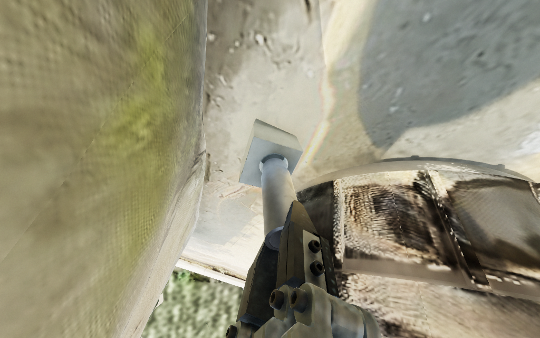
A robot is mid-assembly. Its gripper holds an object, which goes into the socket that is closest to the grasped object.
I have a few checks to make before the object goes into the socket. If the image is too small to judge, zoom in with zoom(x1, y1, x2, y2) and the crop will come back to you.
zoom(220, 130, 320, 230)
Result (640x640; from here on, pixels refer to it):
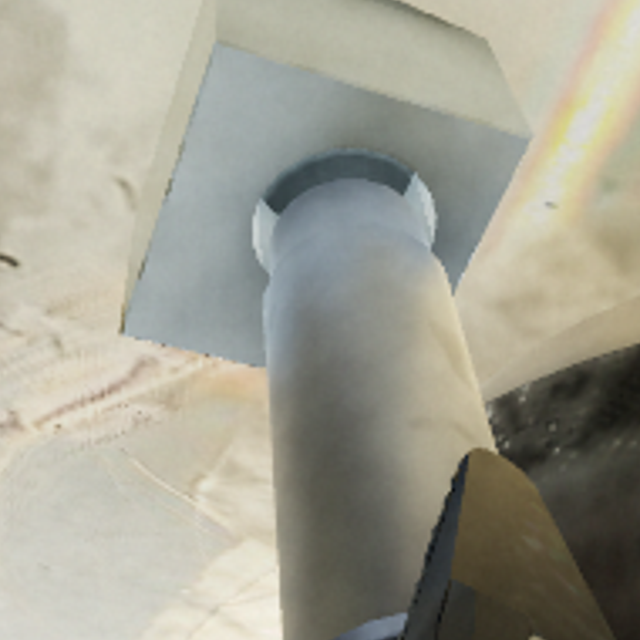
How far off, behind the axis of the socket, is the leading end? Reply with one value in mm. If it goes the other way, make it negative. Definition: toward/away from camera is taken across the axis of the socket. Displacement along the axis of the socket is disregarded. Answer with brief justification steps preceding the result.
Leading end at (347, 245), socket at (344, 229)
Gap along the axis ≈ 1.3 mm
Pushed straight in, it lands at (346, 240)
Its miss has a component of 11.2 px away from the viewer
Scale that way ≈ 5.43 px/mm
Offset = 11.2 / 5.43 = 2.1 mm
So: 2.1
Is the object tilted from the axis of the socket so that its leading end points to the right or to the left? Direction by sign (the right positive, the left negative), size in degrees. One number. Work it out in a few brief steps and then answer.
Leading end at (347, 245)
50 mm back along its center line: (387, 484)
If it were straight, that would be at (384, 477)
The difference has a component of 2.0 px to the right
At about 8.54 px/mm, that's 2.0 / 8.54 = 0.2 mm
Its rear end leans asin(0.2 / 50) = 0° that way
So: 0
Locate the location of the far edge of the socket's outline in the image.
(356, 303)
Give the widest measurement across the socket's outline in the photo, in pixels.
184
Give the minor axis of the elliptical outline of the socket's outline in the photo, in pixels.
154
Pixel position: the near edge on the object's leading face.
(336, 179)
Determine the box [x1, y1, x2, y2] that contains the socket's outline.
[252, 148, 435, 304]
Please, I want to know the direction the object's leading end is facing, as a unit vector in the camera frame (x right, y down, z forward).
[-0.07, -0.56, 0.82]
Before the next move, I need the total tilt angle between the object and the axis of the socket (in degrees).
1
